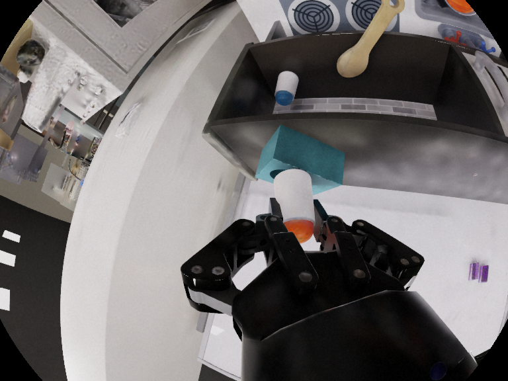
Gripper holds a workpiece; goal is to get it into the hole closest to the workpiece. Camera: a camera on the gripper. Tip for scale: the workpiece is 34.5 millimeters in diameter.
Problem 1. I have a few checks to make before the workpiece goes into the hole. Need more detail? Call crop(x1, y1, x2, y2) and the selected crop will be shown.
crop(230, 140, 340, 250)
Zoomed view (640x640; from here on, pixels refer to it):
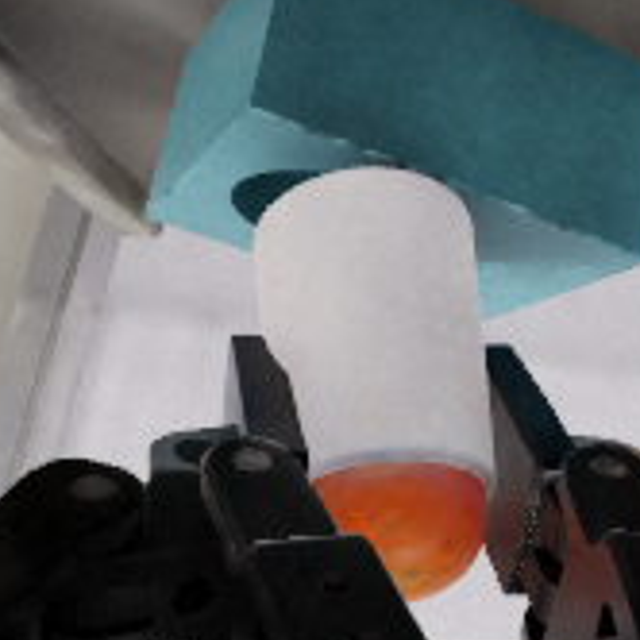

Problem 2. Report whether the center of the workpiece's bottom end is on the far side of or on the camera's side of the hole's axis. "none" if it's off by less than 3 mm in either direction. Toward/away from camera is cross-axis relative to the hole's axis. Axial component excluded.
Camera's side

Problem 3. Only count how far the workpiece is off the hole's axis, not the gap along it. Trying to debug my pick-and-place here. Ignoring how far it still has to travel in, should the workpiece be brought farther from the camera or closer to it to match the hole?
Farther
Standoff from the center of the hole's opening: 6 mm
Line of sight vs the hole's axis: 69°
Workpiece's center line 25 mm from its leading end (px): [375, 371]
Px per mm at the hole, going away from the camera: 2.1
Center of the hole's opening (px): [338, 219]
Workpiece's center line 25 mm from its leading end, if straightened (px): [331, 384]
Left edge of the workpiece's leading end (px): [253, 231]
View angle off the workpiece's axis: 54°

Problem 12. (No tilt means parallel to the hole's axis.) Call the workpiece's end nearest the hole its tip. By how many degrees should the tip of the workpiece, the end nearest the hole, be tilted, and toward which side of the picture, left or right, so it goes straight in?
14° to the right
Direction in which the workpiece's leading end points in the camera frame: [0.03, -0.84, 0.55]

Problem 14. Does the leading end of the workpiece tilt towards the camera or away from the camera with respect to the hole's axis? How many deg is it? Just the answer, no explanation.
17° away

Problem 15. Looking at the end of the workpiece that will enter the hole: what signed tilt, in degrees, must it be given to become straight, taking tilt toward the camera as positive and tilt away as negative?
17°
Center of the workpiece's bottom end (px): [362, 232]
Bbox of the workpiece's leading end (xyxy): [254, 163, 470, 292]
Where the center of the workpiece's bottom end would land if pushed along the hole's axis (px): [368, 198]

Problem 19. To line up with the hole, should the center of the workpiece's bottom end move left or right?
Left

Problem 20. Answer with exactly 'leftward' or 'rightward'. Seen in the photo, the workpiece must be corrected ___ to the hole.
leftward
